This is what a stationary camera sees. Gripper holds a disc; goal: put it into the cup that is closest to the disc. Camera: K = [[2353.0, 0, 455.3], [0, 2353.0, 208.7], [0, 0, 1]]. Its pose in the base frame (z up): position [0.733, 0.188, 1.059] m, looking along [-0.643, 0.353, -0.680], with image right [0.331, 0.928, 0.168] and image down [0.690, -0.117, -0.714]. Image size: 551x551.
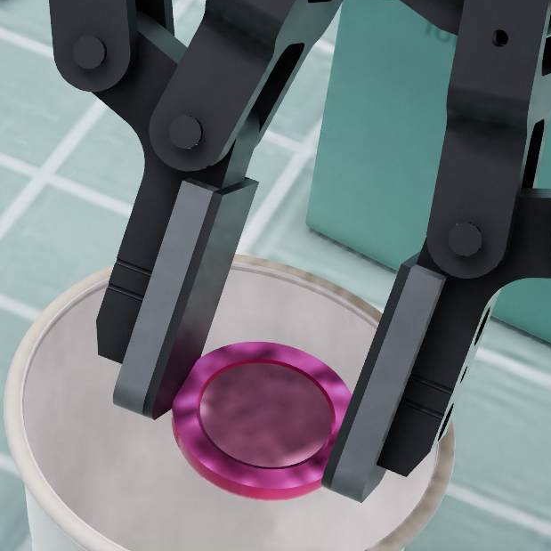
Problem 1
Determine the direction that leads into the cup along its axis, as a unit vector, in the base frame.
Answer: [0.00, 0.00, -1.00]

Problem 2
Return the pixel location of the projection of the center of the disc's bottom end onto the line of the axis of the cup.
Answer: (235, 398)

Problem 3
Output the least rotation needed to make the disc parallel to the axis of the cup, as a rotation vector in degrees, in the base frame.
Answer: [0, -1, 0]

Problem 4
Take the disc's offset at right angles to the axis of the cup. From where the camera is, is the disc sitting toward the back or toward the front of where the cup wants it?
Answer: front

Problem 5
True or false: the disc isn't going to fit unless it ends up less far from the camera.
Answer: False

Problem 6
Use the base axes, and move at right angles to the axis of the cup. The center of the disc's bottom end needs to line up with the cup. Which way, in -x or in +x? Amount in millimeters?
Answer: 8.7 mm -x

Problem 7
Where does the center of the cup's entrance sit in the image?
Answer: (234, 405)

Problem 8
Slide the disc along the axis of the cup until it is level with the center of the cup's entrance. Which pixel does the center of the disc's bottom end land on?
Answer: (260, 444)

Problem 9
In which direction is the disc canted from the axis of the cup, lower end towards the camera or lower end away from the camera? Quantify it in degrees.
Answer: 1 degree away

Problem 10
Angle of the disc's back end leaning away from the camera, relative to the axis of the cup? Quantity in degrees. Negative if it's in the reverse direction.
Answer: -1

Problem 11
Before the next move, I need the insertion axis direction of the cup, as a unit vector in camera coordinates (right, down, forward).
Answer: [-0.17, 0.71, 0.68]

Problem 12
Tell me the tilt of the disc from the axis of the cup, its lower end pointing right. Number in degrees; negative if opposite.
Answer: -1

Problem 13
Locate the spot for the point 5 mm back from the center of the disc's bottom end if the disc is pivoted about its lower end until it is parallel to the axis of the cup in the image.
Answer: (265, 416)

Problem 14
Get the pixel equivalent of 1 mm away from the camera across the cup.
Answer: 4.6

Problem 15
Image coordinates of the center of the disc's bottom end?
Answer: (261, 437)

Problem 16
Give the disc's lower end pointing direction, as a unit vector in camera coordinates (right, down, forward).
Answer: [-0.18, 0.70, 0.69]
